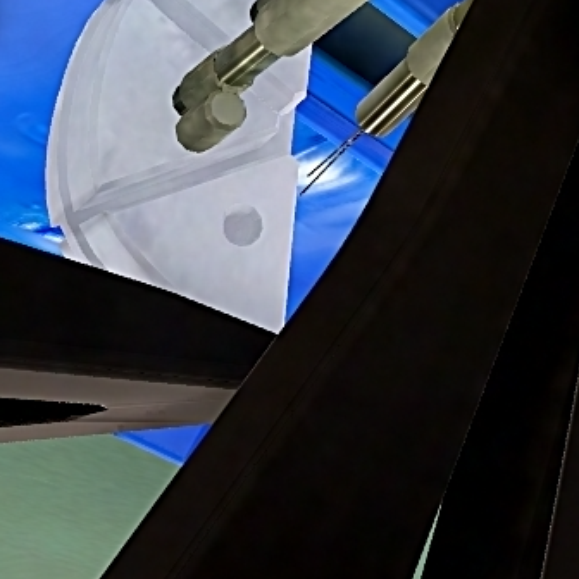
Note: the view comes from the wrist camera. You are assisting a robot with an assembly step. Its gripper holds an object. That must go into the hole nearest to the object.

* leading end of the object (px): [304, 185]
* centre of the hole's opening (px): [240, 225]
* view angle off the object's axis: 40°
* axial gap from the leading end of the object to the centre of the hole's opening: 7.2 mm
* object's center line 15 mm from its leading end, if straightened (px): [400, 125]
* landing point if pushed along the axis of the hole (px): [264, 210]
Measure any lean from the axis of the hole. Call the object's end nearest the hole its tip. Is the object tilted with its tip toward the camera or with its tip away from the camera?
It's tilted 6° with its tip toward the camera.
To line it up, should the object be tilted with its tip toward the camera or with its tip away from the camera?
Tilt it 6° with its tip away from the camera.
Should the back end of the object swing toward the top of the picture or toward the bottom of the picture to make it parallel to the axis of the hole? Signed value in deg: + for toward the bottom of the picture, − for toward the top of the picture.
8
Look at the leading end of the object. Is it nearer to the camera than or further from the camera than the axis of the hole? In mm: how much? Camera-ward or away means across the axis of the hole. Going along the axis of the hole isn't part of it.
2.6 mm further
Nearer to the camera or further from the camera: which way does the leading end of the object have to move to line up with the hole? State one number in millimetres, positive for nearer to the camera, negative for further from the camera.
2.6
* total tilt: 10°
